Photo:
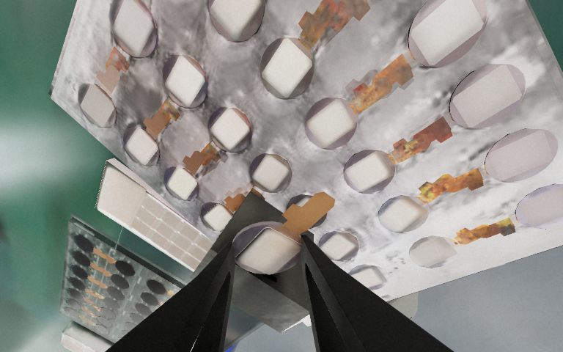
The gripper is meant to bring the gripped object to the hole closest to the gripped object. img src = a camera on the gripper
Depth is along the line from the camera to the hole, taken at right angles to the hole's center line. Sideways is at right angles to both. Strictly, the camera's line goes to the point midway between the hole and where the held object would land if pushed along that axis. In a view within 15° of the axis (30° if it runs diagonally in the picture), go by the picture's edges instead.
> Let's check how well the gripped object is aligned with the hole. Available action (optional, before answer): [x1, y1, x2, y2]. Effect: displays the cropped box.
[100, 132, 320, 352]
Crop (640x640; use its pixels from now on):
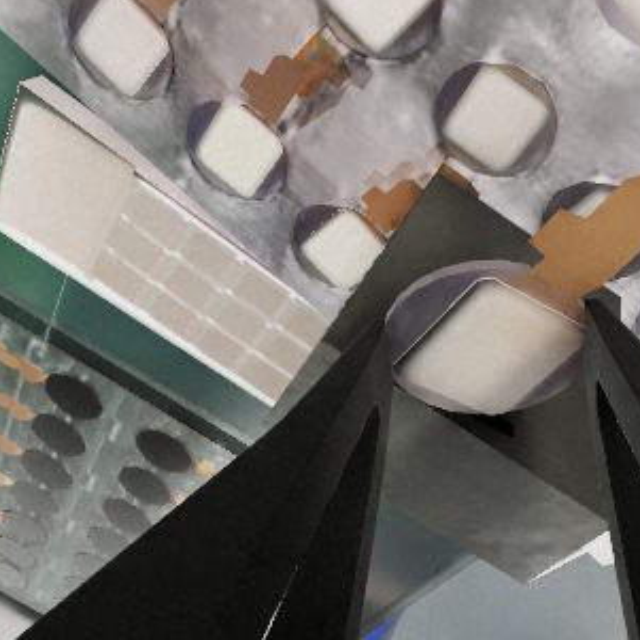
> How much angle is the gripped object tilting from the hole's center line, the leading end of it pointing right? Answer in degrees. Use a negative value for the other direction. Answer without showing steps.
-1
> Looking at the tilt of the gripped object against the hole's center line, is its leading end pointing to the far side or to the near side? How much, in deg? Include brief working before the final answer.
If it were straight, the gripped object would be seen about 39° from end-on
It's seen about 42° from end-on
Its back end leans 42 - 39 = 3° to the far side, so its leading end points to the near side
Answer: 3 degrees to the near side
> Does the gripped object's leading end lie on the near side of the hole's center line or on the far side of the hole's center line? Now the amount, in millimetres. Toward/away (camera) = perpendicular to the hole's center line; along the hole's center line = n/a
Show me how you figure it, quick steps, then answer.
Leading end at (431, 400), hole at (441, 387)
Gap along the axis ≈ 9.2 mm
Pushed straight in, it lands at (411, 421)
Its miss has a component of 44.7 px to the near side
Scale that way ≈ 3.8 px/mm
Offset = 44.7 / 3.8 = 11.8 mm
Answer: 11.8 mm to the near side
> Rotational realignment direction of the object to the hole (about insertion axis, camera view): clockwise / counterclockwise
clockwise
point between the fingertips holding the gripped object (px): (487, 332)
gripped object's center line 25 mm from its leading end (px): (500, 333)
